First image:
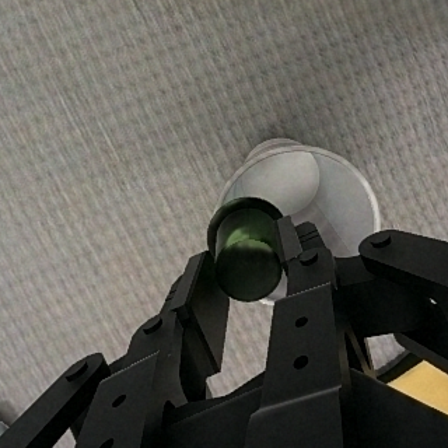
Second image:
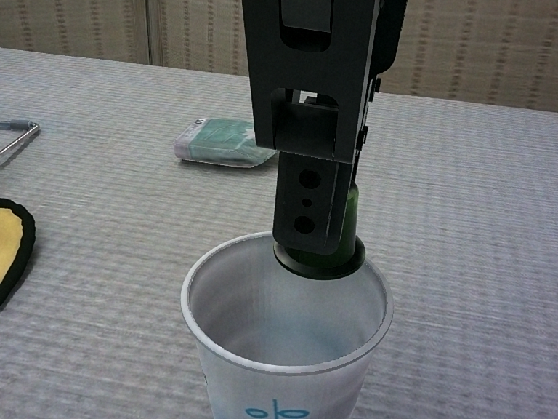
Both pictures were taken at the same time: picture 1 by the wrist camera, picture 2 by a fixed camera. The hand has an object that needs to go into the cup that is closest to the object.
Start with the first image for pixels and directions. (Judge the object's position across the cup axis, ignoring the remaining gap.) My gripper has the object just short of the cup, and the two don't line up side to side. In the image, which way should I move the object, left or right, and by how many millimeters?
Right, 21 mm
